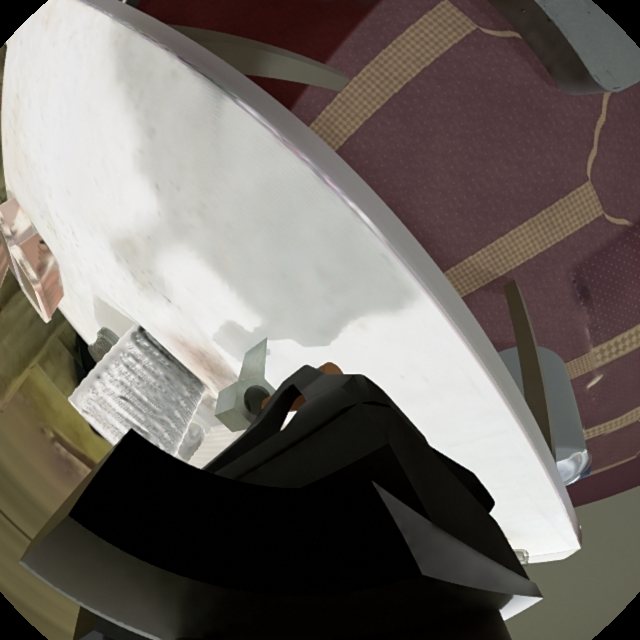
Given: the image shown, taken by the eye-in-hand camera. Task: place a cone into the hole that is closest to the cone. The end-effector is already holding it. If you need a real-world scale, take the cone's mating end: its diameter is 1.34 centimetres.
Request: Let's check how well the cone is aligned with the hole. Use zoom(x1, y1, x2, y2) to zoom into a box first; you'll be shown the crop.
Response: zoom(220, 360, 320, 460)
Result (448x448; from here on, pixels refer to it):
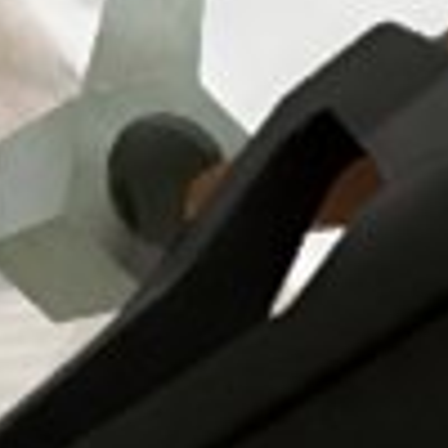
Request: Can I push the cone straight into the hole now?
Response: No. Swing the cone's rear end 15° toward the viewer, pivoting on its leading end. Shift the cone 4.5 mm toward the top of the picture. Then push it straight in.
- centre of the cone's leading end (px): (206, 213)
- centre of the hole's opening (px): (170, 181)
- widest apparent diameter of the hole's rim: 142 px
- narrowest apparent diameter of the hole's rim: 122 px
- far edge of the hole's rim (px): (227, 161)
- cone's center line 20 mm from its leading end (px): (351, 162)
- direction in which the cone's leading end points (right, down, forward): [-0.79, 0.41, 0.45]
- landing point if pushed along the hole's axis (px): (184, 220)
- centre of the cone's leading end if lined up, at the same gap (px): (193, 172)
